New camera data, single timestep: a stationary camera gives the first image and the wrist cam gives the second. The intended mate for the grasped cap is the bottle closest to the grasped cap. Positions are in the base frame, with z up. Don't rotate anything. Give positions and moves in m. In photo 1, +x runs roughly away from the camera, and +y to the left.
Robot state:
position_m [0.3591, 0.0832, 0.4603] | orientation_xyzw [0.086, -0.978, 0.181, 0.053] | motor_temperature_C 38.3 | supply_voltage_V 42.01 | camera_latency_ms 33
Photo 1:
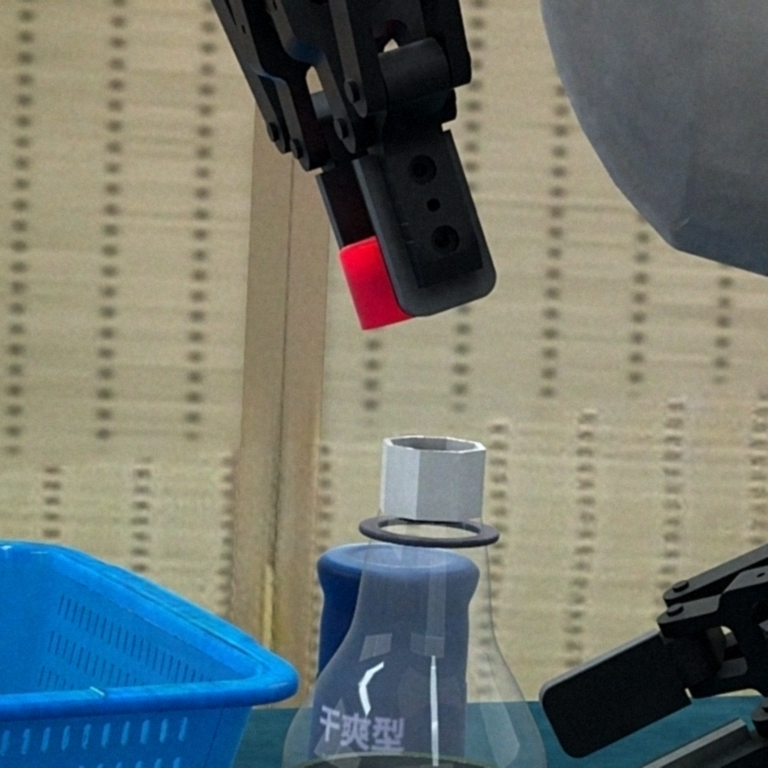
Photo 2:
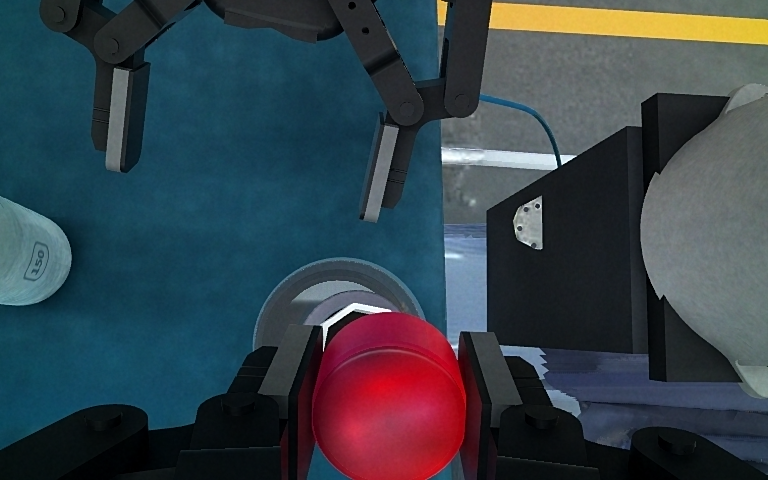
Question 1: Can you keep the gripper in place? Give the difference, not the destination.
[0.0000, 0.0000, 0.0000]
